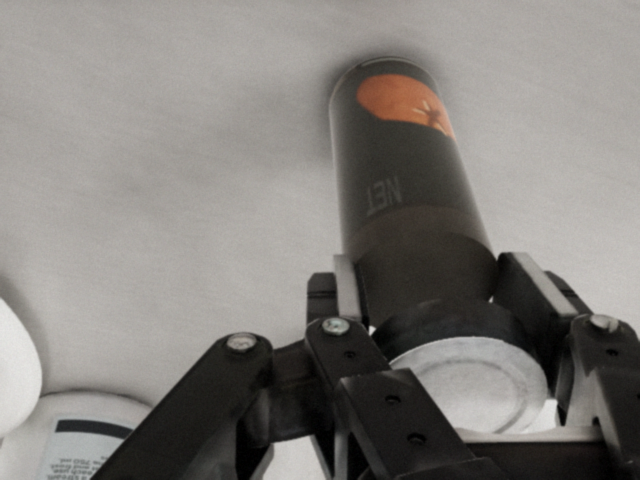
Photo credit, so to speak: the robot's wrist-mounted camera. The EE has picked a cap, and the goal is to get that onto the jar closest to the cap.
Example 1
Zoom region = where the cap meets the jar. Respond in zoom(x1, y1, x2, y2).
zoom(260, 130, 610, 480)
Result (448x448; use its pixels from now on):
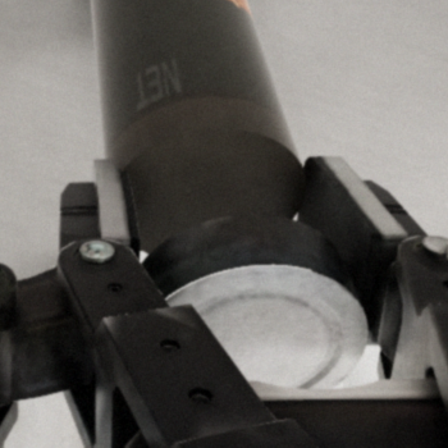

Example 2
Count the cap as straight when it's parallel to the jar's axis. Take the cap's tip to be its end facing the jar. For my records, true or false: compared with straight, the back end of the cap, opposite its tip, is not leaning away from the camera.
True

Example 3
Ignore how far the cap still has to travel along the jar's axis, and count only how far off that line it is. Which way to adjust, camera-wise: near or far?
Near.

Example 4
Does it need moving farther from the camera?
No.

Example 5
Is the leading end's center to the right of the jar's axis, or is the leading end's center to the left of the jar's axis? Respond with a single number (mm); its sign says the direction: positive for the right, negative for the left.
+1.8

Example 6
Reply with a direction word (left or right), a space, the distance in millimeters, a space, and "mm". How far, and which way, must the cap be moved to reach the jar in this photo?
left 1.8 mm
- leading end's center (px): (235, 295)
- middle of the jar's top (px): (206, 200)
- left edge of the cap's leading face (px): (128, 316)
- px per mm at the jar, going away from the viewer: 3.2
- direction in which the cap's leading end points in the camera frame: [-0.04, -0.60, 0.80]
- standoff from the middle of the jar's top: 22.2 mm
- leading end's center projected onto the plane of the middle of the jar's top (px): (216, 205)
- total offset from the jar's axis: 2.6 mm
